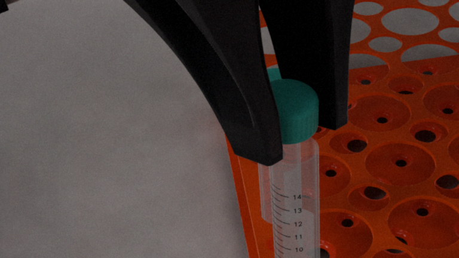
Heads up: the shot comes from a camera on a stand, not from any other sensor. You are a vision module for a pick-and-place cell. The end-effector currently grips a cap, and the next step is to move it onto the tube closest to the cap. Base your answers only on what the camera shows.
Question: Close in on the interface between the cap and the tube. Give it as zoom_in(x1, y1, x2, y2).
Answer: zoom_in(240, 80, 360, 200)
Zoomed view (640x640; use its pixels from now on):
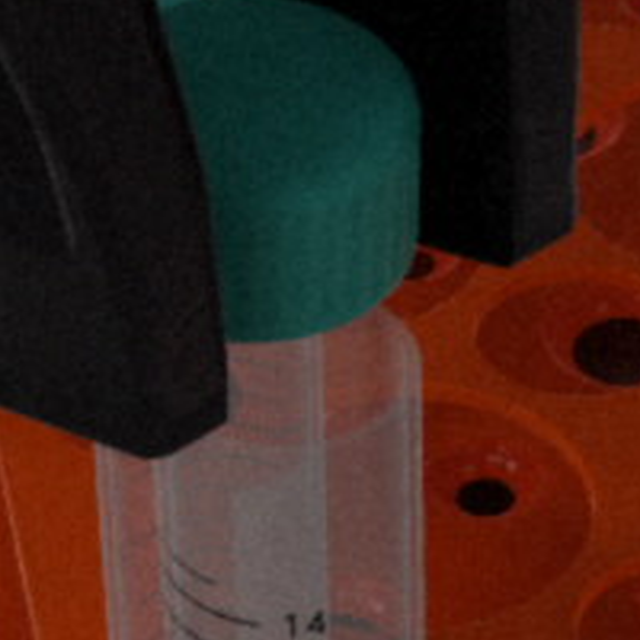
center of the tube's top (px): (283, 365)
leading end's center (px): (241, 226)
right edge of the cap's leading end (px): (417, 229)
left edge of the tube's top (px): (145, 371)
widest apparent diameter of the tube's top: 273 px
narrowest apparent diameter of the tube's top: 174 px
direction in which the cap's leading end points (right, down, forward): [-0.01, 0.74, 0.68]
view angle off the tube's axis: 50.4°
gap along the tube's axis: 10.0 mm
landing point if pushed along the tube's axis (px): (247, 353)
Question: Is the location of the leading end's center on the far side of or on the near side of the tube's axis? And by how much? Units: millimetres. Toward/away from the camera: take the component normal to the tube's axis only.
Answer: 1.4 mm to the far side
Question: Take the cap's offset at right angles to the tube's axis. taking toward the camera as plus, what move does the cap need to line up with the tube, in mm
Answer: +1.4 mm
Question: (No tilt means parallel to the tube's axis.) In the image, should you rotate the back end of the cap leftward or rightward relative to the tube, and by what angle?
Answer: Leftward, 4.9°
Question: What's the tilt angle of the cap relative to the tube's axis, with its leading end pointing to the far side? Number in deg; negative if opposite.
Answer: 4.2
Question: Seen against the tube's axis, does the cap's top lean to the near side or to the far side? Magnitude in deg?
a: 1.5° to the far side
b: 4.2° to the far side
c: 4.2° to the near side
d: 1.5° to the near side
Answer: c
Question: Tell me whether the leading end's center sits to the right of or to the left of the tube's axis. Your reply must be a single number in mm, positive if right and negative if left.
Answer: -2.2
